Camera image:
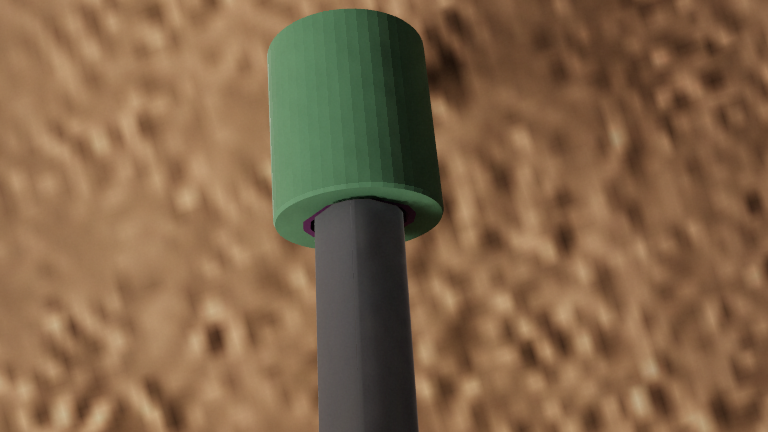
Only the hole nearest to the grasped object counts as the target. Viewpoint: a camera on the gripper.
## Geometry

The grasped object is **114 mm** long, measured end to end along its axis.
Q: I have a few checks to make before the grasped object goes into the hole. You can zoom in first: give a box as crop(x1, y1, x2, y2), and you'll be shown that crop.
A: crop(130, 42, 520, 432)
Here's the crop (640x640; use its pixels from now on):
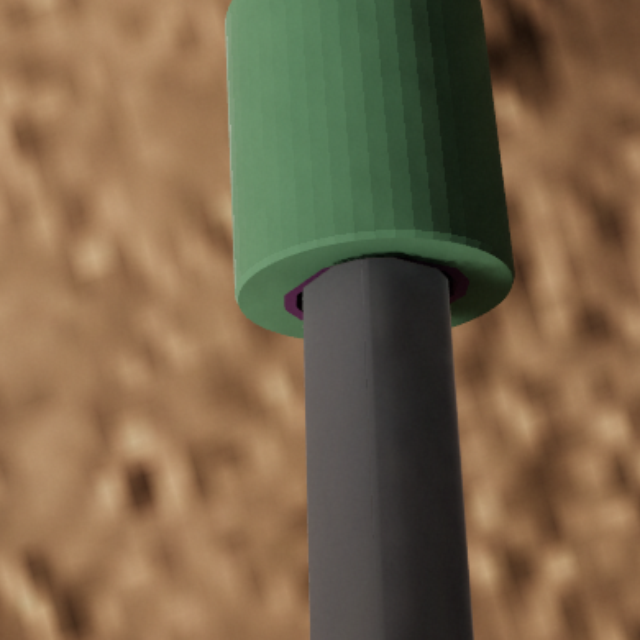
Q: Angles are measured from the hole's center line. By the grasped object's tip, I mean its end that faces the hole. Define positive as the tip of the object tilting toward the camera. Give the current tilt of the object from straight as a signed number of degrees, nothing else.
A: -3
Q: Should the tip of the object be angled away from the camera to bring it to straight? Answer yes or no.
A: no
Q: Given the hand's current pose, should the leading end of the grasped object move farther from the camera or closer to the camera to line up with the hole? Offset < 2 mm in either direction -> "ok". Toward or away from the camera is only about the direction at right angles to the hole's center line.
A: farther
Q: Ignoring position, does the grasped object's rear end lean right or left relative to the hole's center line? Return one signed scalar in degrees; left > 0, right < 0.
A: 2
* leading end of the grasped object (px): (375, 290)
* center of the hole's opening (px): (376, 295)
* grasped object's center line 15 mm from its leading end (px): (383, 459)
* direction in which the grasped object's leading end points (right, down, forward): [-0.06, -0.91, 0.42]
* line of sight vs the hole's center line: 68°
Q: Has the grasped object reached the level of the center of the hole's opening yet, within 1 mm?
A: yes
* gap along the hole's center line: 1 mm
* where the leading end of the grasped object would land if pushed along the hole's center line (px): (374, 281)
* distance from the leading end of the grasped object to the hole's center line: 3 mm
